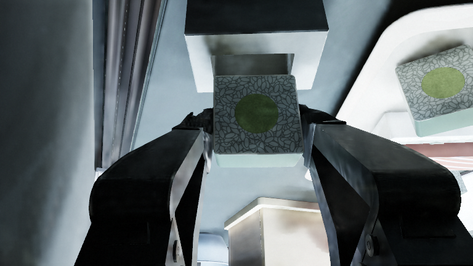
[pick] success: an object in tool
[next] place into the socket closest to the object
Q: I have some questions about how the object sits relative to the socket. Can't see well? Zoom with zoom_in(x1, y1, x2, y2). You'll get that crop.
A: zoom_in(180, 40, 330, 190)
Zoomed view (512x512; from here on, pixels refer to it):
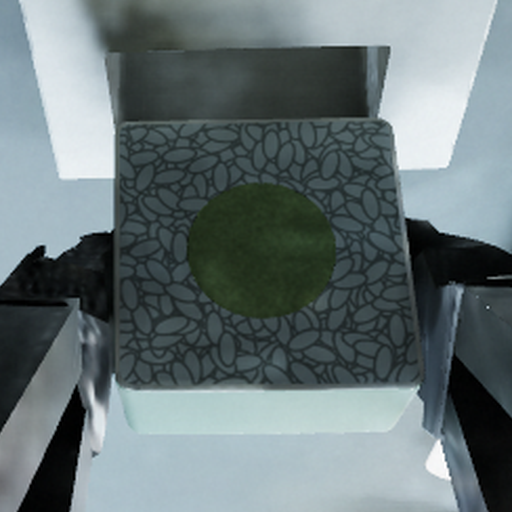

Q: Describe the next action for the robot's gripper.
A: Tilt the object's rear end 9° toward the camera, pivoting on its leading end. Move the object 1.7 mm toward the camera. Then slide it straight in.

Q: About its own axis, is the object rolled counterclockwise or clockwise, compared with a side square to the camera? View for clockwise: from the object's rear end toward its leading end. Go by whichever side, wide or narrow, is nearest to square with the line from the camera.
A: Clockwise
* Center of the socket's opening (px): [246, 104]
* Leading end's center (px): [250, 154]
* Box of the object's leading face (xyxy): [114, 114, 392, 189]
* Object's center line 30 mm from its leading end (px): [257, 359]
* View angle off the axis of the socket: 50°
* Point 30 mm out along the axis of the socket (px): [255, 286]
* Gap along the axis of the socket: 7.6 mm
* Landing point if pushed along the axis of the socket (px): [248, 112]
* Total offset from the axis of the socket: 1.8 mm
